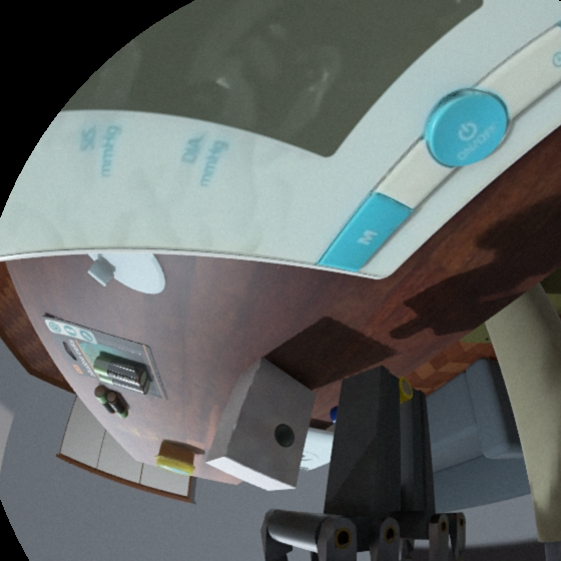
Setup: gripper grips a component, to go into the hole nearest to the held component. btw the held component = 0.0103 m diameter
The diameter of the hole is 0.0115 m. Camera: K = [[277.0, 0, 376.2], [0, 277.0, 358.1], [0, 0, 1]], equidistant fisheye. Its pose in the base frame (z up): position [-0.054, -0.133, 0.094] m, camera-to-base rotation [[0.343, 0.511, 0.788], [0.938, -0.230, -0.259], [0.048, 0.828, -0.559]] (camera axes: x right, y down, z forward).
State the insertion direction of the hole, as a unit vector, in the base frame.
[0.33, -0.94, 0.00]

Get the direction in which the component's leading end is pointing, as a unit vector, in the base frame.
[0.32, -0.95, 0.02]

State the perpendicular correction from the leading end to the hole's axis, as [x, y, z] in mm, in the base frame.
[-6.0, -2.1, 3.9]

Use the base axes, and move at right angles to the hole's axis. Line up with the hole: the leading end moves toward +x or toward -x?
-x

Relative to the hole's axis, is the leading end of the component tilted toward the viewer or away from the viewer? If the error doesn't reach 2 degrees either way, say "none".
none

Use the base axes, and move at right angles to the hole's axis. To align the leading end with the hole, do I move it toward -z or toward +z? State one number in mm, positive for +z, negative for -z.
4

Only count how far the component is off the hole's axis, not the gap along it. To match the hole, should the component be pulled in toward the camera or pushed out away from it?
Pulled in

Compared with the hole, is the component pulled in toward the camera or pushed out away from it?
Pushed out

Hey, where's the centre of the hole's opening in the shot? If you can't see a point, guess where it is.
(284, 435)

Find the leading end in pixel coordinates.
(334, 417)

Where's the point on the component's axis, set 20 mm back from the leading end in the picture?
(364, 405)

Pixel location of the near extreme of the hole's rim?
(277, 438)

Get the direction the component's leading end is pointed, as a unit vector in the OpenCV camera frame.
[-0.78, 0.40, 0.49]

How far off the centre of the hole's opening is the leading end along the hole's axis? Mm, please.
36 mm

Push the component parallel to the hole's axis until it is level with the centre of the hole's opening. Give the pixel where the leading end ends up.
(293, 432)

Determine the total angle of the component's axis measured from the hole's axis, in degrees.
1 degree
